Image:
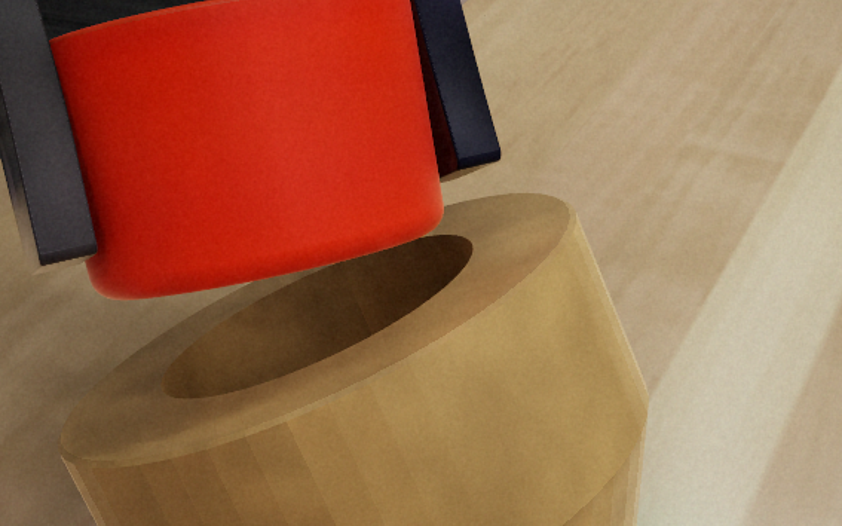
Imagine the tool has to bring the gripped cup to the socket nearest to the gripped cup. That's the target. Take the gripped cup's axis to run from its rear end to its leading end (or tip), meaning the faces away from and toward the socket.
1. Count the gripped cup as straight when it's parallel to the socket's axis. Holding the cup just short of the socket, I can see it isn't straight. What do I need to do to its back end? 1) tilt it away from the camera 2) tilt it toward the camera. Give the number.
2

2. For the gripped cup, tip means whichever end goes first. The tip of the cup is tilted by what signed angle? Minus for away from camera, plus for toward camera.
+7°

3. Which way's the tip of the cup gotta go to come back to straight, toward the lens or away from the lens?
Away

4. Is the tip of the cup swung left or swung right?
It's swung left.

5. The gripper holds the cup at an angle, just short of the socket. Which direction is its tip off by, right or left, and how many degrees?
Left, 13 degrees

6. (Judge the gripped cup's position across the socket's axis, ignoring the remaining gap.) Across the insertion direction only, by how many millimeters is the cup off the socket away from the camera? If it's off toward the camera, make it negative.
-14 mm

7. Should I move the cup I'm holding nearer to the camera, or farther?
I should move it farther.

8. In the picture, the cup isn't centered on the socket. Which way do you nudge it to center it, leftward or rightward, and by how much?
Rightward, 3 mm
